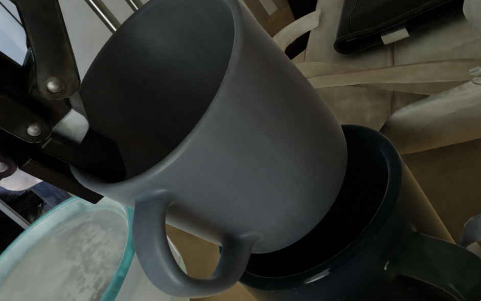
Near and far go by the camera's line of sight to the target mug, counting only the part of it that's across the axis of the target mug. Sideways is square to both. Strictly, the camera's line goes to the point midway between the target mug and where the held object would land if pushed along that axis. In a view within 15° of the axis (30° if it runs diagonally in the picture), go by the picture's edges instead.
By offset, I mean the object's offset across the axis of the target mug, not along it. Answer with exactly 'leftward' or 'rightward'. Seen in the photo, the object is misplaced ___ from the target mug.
leftward
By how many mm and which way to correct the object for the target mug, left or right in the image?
3.2 mm right
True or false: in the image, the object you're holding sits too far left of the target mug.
True
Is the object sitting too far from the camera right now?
Yes
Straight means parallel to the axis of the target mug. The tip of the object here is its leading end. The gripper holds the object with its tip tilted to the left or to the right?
The tip is tilted to the right.
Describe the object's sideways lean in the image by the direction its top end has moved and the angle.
Left, 10.4°
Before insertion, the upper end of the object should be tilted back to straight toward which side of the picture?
Right
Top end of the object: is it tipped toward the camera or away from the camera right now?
toward
